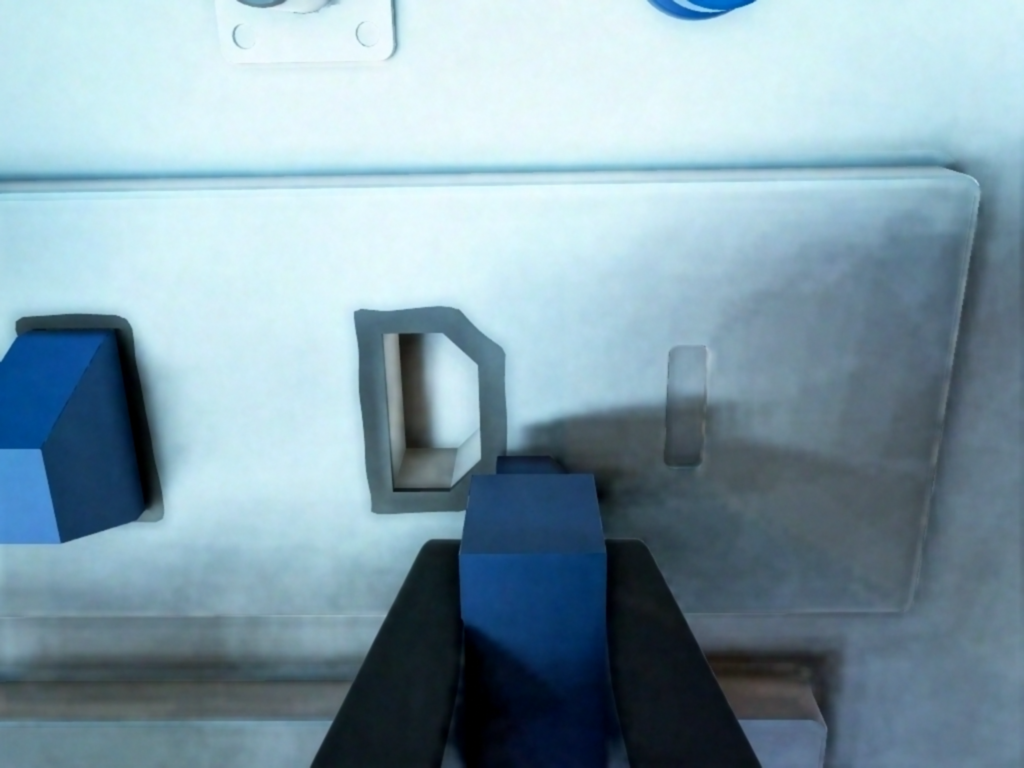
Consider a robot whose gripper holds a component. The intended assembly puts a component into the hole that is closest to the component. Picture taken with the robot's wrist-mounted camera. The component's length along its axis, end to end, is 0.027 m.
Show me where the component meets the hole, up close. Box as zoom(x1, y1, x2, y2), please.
zoom(280, 178, 870, 768)
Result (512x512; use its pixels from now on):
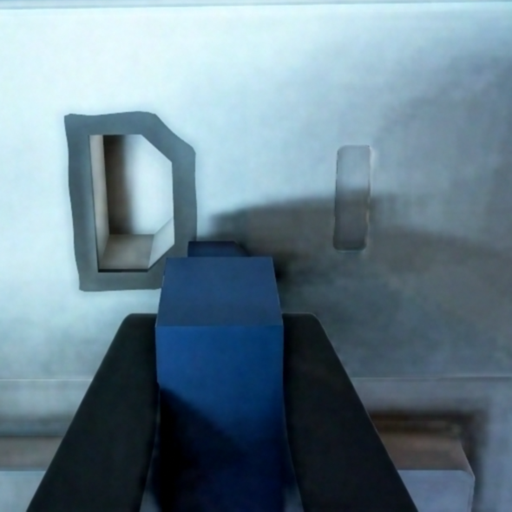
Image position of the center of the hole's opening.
(133, 206)
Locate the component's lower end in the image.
(219, 301)
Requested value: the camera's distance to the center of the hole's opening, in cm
9.7 cm
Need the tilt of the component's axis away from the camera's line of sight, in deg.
26°
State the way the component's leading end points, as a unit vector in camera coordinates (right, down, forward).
[0.02, -0.29, 0.96]
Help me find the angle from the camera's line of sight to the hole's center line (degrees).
23°
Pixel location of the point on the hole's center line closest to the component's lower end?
(132, 210)
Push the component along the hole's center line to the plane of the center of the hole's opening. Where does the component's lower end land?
(219, 296)
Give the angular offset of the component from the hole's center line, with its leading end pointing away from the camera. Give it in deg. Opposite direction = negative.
4
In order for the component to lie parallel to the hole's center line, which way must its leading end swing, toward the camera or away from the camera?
toward
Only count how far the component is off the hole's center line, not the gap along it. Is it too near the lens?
No
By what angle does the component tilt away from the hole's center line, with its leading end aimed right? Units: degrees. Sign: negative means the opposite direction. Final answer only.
1
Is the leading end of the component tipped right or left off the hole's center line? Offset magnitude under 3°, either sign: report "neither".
neither
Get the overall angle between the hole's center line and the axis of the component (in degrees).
4°
